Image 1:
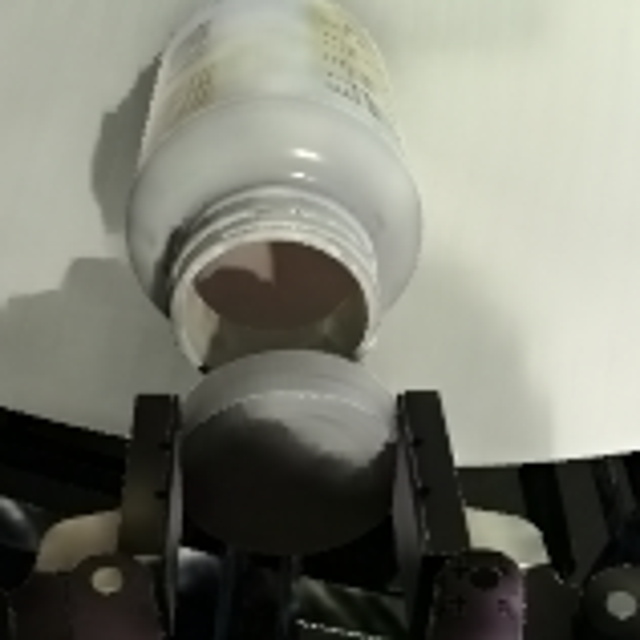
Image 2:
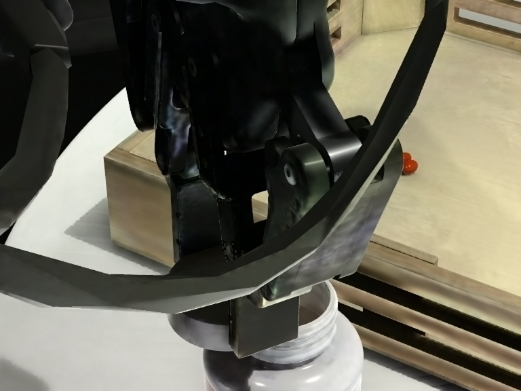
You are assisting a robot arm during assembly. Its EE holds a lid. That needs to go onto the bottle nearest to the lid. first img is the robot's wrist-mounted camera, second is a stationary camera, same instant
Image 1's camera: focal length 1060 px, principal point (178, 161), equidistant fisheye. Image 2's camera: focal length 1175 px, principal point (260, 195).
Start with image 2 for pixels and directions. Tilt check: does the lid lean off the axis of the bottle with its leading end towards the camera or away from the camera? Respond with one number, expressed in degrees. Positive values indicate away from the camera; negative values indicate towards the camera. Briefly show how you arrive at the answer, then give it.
If it were straight, the lid would be seen about 48° from end-on
It's seen about 47° from end-on
Its rear end leans 48 - 47 = 1° towards the camera, so its leading end points away from the camera
Answer: 1
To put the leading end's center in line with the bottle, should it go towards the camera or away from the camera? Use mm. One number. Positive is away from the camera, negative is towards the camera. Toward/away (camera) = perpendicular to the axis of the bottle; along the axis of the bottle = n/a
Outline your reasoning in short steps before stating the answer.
Image 2: leading end at (227, 308), bottle at (283, 295)
Image 1: leading end at (288, 436), bottle at (274, 318)
Let g be the gap along the axis, d the offset away from image 2's camera, and s the offset to the right in image 2
s ≈ -18.6 mm
In image 2 it looks -4.5 mm out along the axis: 0.75 g + 0.66 d + 0.02 s = -4.5
In image 1 it looks 2.5 mm across the axis (right is positive): -0.89 d + 0.45 s = 2.5
Solving: g = 5.2 mm, d = -12.2 mm
Answer: 12.2
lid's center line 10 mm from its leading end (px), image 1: (289, 476)
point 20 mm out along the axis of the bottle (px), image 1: (274, 396)
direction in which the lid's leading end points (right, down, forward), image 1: [0.06, -0.47, 0.88]
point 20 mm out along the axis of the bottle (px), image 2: (284, 249)
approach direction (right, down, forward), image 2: [0.00, 0.80, 0.60]
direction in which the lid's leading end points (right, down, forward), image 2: [0.00, 0.80, 0.60]
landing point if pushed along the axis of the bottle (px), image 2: (228, 320)
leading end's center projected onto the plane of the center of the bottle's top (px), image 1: (288, 416)
